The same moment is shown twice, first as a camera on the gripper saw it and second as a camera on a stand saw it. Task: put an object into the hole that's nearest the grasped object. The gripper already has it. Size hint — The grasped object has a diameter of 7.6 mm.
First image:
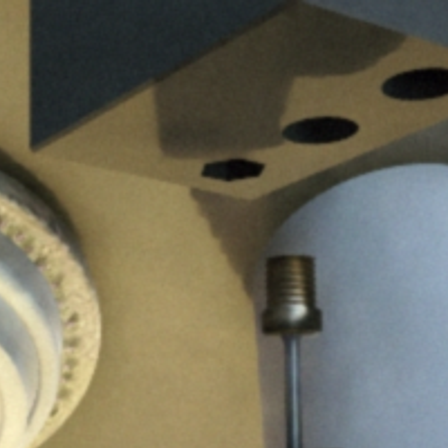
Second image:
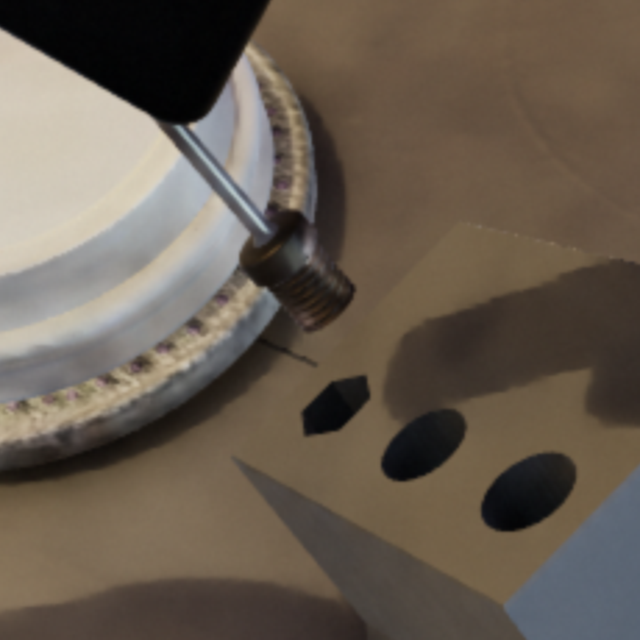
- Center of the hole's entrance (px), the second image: (423, 444)
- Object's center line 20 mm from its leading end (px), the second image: (196, 152)

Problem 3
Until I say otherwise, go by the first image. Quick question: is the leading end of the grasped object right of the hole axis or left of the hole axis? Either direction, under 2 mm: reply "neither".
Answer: Left
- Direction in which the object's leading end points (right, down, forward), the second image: [0.65, 0.58, 0.50]
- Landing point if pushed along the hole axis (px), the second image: (409, 421)
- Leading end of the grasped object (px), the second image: (328, 307)
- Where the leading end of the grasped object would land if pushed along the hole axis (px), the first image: (284, 139)
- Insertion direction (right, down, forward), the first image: [0.00, -0.97, 0.23]
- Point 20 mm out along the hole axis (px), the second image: (318, 298)

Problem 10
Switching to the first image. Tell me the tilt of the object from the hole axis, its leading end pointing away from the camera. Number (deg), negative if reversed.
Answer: -6

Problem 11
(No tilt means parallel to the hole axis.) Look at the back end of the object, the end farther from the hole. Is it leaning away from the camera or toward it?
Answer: Away
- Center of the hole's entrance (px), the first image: (320, 130)
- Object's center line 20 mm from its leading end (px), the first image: (293, 418)

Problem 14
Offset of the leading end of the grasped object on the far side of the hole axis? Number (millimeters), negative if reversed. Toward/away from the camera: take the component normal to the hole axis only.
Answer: 2.3

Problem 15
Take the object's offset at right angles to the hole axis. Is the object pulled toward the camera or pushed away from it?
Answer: pushed
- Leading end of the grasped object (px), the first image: (290, 259)
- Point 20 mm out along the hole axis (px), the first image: (327, 283)

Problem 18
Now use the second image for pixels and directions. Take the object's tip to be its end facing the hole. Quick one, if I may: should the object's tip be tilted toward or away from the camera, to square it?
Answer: Away

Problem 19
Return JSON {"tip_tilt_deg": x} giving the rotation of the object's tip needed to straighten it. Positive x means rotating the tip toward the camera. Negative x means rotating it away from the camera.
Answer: {"tip_tilt_deg": -4}
